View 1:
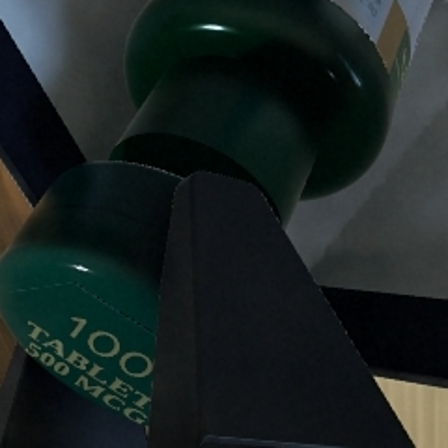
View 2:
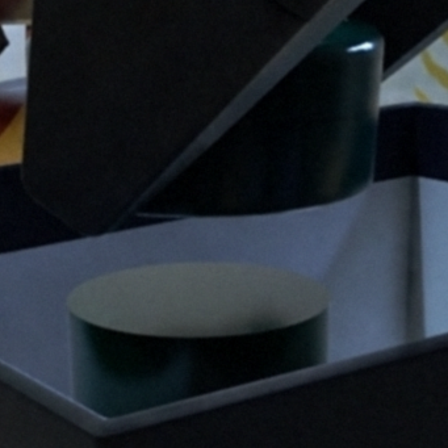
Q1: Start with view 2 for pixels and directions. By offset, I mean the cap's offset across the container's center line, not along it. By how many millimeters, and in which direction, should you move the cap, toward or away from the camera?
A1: 4 mm toward the camera
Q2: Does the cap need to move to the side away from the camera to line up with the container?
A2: No
